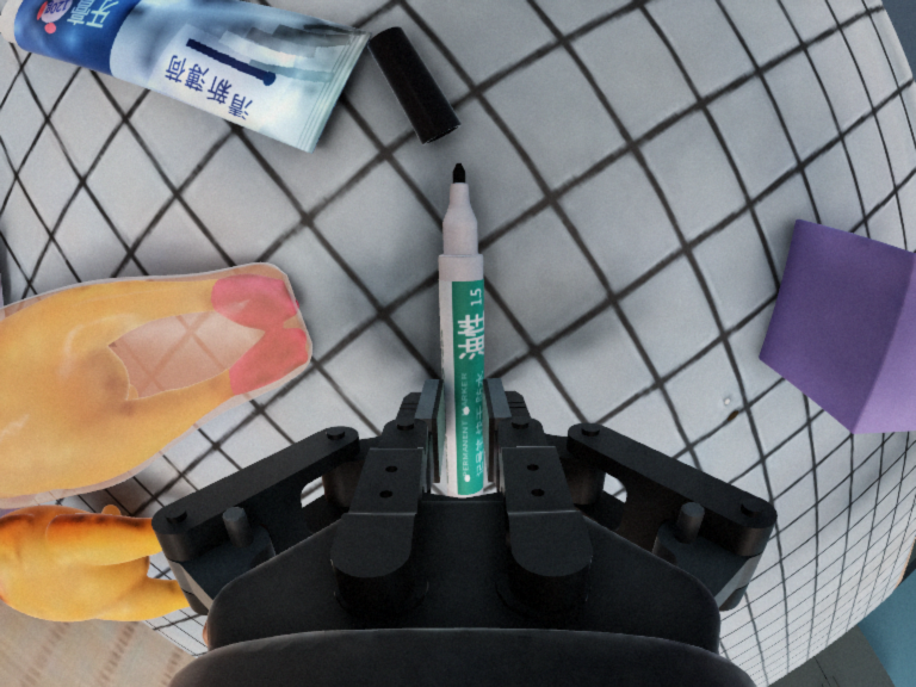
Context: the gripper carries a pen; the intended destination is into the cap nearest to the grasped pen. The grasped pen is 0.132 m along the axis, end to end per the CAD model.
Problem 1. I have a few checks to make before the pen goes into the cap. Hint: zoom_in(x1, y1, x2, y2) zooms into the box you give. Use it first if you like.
zoom_in(410, 120, 560, 270)
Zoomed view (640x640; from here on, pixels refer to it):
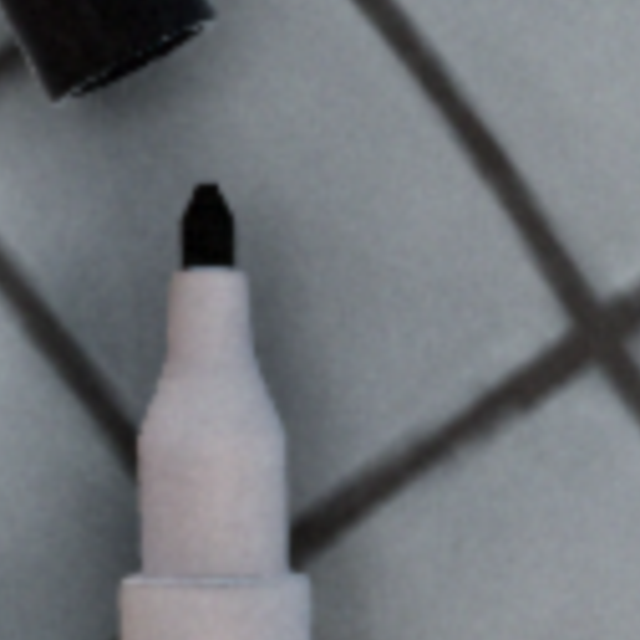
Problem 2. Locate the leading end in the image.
(206, 183)
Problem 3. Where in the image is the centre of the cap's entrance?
(136, 62)
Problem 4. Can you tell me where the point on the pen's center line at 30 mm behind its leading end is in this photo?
(214, 560)
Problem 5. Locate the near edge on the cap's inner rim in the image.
(133, 56)
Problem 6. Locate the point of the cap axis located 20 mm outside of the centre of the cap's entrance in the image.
(257, 281)
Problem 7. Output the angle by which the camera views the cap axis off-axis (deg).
85°
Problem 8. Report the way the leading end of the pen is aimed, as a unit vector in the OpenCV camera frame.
[-0.02, -0.96, -0.27]
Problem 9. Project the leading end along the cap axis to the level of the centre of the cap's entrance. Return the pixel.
(138, 61)
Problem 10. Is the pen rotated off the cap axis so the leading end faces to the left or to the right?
Right
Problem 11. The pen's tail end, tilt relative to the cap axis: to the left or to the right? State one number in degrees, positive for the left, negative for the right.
27
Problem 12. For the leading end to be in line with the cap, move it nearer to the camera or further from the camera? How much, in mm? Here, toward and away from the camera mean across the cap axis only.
Unclear from this view: somewhere between 4.0 mm nearer and 16.0 mm further. A closer look or another angle would help.
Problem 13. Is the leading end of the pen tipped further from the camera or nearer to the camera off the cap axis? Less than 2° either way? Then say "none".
Further
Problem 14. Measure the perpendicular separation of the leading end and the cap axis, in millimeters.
0.5 mm
